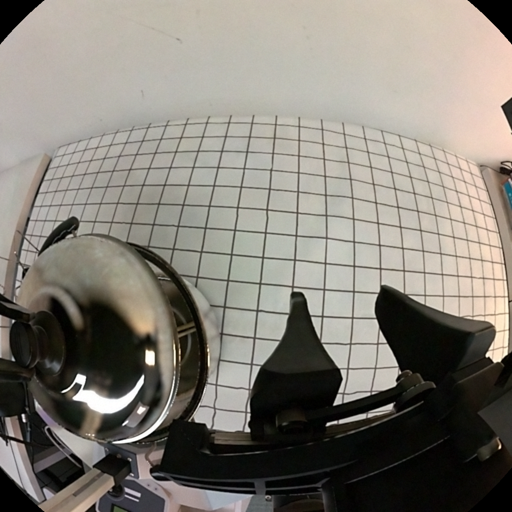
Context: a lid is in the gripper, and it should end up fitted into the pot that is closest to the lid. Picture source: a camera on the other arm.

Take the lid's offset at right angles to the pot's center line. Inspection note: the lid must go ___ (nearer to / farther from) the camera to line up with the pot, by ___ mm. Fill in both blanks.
Nearer to, 12 mm
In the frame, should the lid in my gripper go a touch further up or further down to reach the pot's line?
down
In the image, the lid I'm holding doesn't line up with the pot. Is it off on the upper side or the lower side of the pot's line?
upper
